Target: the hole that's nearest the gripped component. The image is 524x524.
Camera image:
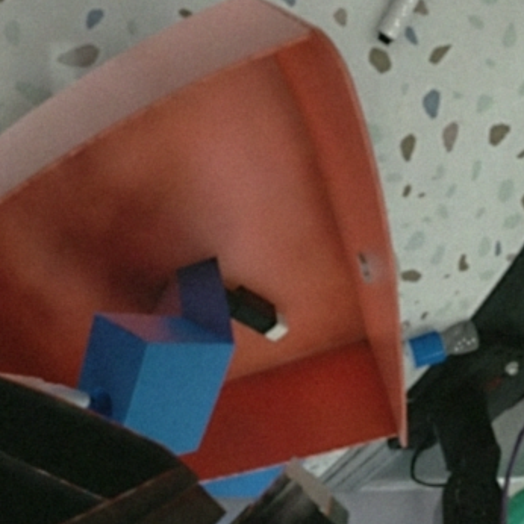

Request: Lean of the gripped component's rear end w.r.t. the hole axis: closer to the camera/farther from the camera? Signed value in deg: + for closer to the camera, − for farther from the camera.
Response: +10

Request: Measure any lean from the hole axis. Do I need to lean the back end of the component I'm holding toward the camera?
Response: No.

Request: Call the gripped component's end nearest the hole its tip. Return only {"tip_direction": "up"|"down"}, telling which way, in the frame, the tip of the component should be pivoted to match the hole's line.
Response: {"tip_direction": "up"}

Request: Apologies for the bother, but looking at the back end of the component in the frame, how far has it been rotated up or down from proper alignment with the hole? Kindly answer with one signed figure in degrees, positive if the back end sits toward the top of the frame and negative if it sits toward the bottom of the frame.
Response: +8°

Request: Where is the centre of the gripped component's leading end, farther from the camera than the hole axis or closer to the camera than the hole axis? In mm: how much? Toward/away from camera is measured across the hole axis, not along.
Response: 0.3 mm closer
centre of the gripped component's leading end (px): (95, 400)
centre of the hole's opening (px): (100, 406)
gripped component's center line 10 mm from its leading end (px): (72, 398)
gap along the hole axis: 2.2 mm
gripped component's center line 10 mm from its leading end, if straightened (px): (69, 403)
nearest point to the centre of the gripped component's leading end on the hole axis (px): (95, 406)
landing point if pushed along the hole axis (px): (100, 400)
